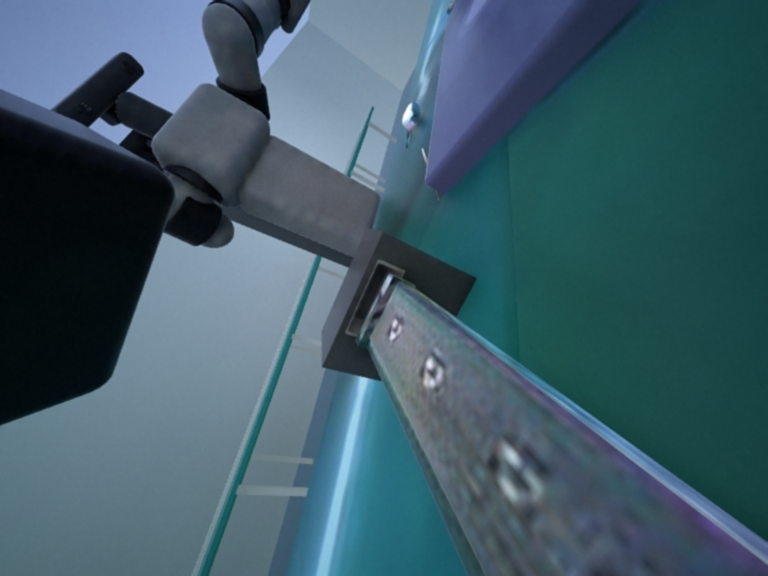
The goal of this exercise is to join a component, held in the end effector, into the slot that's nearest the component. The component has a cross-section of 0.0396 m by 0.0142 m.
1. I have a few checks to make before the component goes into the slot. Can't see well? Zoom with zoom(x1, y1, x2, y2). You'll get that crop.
zoom(240, 106, 710, 576)
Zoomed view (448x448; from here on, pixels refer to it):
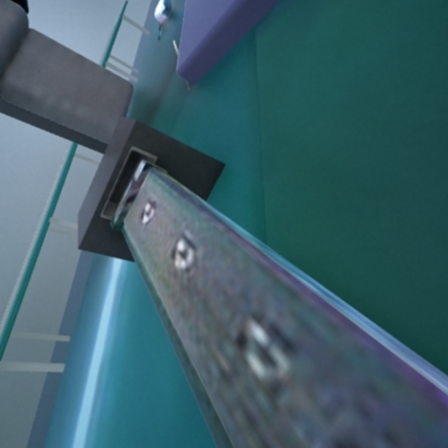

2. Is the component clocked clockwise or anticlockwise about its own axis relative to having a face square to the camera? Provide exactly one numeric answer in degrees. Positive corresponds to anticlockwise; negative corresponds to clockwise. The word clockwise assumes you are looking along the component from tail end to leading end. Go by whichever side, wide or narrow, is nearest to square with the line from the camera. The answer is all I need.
29

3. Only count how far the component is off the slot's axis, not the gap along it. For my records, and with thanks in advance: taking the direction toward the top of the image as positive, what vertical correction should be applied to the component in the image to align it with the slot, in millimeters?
+3.4 mm

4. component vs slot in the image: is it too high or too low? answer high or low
low

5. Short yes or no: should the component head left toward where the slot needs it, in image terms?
Yes

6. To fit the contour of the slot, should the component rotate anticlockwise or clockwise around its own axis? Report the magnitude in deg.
Anticlockwise, 2°

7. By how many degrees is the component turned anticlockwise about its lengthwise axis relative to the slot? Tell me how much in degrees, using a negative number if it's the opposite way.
-2

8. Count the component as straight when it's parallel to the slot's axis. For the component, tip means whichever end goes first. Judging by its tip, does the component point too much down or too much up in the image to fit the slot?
up

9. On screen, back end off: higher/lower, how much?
Lower, 2°

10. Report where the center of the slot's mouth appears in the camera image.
[128, 187]

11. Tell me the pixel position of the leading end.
[136, 196]

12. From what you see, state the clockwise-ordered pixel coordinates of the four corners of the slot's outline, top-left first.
[131, 149], [155, 159], [125, 221], [102, 214]

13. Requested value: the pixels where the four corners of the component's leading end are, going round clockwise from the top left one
[141, 158], [163, 168], [131, 230], [108, 223]

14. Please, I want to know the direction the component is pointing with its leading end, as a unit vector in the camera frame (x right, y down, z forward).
[-0.30, -0.31, 0.90]

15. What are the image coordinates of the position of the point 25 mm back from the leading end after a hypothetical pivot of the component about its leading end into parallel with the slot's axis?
[150, 217]

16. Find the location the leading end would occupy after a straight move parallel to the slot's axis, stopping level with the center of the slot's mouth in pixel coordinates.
[133, 192]

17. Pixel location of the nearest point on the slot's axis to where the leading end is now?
[130, 190]

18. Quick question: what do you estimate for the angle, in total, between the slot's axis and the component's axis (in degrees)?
3°
